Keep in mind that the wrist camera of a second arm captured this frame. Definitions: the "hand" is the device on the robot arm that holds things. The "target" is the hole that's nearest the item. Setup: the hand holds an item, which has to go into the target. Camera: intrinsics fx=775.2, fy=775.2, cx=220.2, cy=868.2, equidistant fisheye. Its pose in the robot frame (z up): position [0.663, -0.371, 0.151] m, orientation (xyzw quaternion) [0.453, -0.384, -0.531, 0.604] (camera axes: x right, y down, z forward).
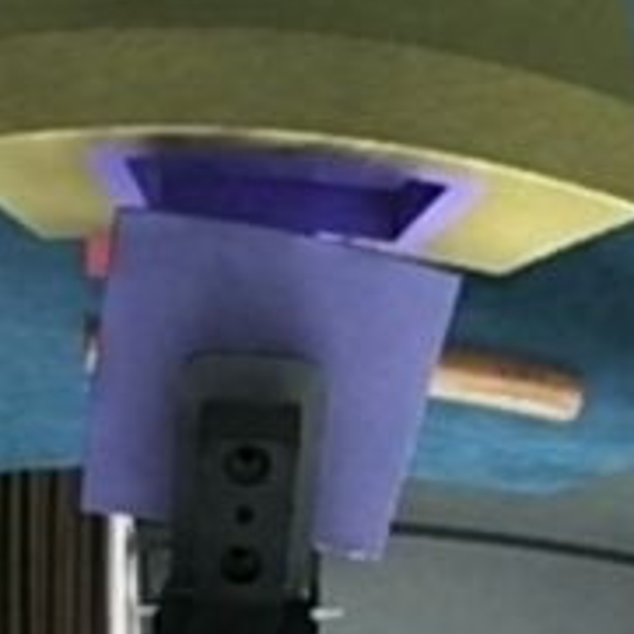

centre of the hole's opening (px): (281, 201)
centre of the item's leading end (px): (284, 233)
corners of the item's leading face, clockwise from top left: (115, 205), (463, 274), (401, 263), (153, 217)
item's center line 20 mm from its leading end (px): (263, 337)
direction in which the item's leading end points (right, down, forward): [0.17, -0.68, -0.71]
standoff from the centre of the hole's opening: 10.0 mm
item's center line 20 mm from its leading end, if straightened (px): (277, 339)
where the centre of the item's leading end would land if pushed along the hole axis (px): (288, 183)
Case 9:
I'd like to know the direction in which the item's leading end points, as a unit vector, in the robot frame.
[0.49, -0.08, -0.87]
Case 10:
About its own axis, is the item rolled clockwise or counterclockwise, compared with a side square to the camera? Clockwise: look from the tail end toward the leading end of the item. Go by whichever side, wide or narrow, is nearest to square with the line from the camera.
clockwise
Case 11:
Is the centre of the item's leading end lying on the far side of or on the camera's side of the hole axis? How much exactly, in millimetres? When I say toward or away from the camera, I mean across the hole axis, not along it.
Hard to tell from this view: probably between 20.0 mm to the camera's side and 8.0 mm to the camera's side. A closer look or another angle would help.
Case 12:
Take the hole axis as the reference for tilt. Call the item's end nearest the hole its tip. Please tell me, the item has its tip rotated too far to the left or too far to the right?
Too far to the right.
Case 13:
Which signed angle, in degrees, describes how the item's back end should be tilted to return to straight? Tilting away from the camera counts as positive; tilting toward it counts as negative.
-12°
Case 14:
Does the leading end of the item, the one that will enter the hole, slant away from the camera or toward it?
toward
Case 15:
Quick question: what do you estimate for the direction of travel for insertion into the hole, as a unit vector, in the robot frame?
[0.29, 0.00, -0.96]
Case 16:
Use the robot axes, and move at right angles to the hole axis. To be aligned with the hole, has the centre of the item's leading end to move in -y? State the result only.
yes
